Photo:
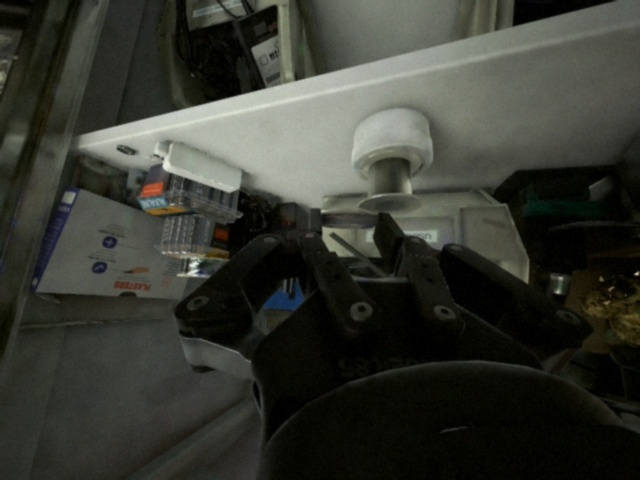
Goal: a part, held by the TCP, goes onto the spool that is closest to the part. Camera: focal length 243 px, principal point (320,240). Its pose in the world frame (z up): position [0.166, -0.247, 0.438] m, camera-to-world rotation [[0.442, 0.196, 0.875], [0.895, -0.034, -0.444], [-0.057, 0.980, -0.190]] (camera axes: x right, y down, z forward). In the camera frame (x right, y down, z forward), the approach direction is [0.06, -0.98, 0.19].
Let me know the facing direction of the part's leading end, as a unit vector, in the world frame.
[-0.14, 0.05, -0.99]
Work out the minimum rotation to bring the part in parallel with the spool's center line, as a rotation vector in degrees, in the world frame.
[-3, -8, 0]
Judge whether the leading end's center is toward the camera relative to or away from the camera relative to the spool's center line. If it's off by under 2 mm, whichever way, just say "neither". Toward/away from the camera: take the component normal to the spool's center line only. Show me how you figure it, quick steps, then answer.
Leading end at (348,210), spool at (389,206)
Gap along the axis ≈ 5.6 mm
Pushed straight on, it lands at (348,203)
Its miss has a component of 4.0 px toward the camera
Scale that way ≈ 0.47 px/mm
Offset = 4.0 / 0.47 = 8.5 mm
Answer: Toward
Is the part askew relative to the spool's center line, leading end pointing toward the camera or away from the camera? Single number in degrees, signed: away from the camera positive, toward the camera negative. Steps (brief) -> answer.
If it were straight, the part would be seen about 72° from end-on
It's seen about 81° from end-on
Its rear end leans 81 - 72 = 9° away from the camera, so its leading end points toward the camera
Answer: -9
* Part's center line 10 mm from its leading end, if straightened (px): (347,224)
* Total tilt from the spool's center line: 9 degrees
